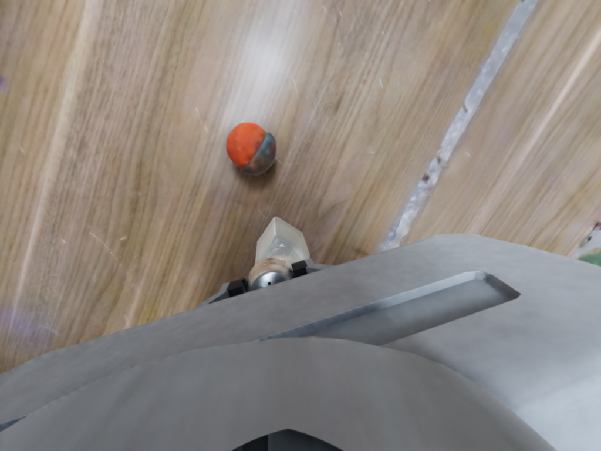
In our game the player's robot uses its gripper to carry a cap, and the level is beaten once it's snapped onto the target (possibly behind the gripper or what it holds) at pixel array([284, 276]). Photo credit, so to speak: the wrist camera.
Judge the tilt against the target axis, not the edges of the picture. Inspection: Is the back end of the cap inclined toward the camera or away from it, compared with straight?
The back end is inclined 7° toward the camera.

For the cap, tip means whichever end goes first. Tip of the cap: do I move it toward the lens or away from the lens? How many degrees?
Toward the lens, 7°
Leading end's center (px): (271, 280)
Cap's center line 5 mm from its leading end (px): (271, 283)
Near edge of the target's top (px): (283, 257)
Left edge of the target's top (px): (263, 278)
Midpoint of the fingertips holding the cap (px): (271, 279)
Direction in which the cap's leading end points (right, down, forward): [-0.14, -0.12, 0.98]
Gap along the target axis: 5 mm
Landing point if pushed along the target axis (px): (271, 277)
